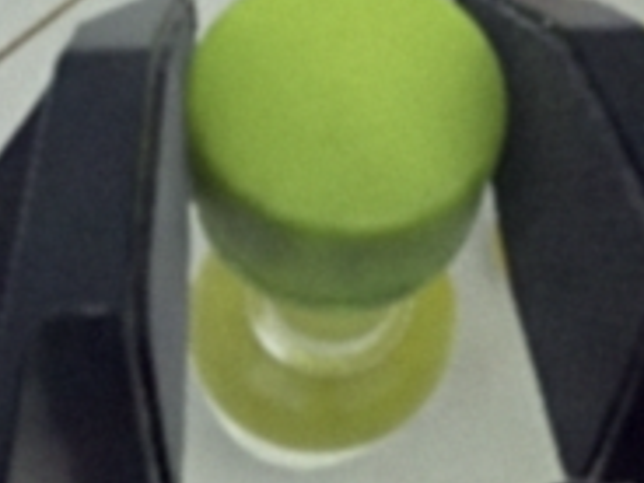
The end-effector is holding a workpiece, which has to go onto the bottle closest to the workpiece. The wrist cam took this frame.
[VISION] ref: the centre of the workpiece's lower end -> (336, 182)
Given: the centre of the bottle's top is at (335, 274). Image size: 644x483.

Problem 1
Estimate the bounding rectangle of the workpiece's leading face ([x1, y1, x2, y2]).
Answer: [193, 65, 477, 315]
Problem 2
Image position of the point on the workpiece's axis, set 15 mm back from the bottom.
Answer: (344, 102)
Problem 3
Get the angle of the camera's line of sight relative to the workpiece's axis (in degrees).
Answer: 28°
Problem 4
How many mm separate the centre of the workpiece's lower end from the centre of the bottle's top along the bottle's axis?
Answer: Unclear from nearly end-on: roughly 65 to 83 mm. A look from the side would help.
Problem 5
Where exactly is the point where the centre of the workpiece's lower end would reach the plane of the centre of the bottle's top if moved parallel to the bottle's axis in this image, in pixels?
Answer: (310, 308)
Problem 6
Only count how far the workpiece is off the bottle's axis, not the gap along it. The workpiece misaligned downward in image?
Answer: Yes
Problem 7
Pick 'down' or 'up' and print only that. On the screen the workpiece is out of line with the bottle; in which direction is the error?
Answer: down
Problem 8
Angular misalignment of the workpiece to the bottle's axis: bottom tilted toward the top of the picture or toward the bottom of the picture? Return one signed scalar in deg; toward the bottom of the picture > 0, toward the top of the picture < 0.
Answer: 11
